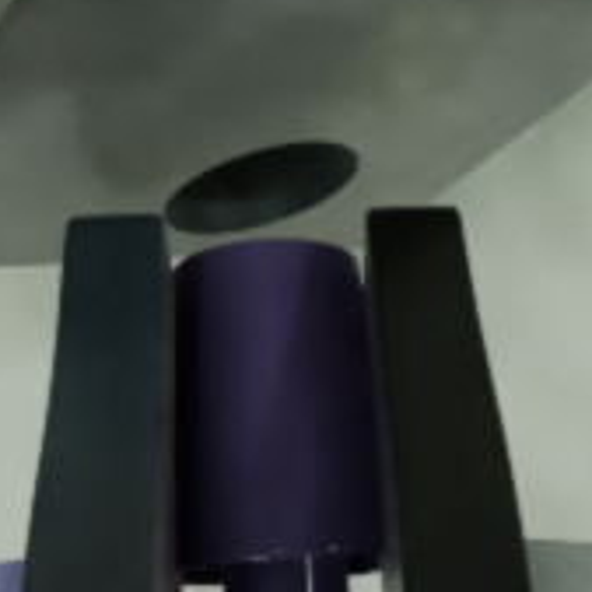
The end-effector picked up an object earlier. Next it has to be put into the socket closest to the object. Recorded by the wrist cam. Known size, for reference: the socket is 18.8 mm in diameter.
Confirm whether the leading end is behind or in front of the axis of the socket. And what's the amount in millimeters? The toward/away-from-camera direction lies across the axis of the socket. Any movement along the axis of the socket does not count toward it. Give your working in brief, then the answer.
Leading end at (264, 267), socket at (262, 190)
Gap along the axis ≈ 10.2 mm
Pushed straight in, it lands at (232, 156)
Its miss has a component of 40.6 px toward the viewer
Scale that way ≈ 4.17 px/mm
Offset = 40.6 / 4.17 = 9.7 mm
Answer: In front, 9.7 mm
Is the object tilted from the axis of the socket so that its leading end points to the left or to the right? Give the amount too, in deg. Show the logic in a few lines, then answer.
Leading end at (264, 267)
20 mm back along its center line: (282, 528)
If it were straight, that would be at (338, 517)
The difference has a component of 56.8 px to the left
At about 13.4 px/mm, that's 56.8 / 13.4 = 4.2 mm
Its rear end leans asin(4.2 / 20) = 12° that way, so its leading end points to the right
Answer: Right, 12 degrees
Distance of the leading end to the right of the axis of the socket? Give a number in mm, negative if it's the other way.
-1.7
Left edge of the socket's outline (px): (164, 220)
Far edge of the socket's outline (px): (271, 223)
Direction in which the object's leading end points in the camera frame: [-0.06, -0.86, 0.50]
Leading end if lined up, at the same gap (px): (293, 294)
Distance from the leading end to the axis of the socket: 9.9 mm
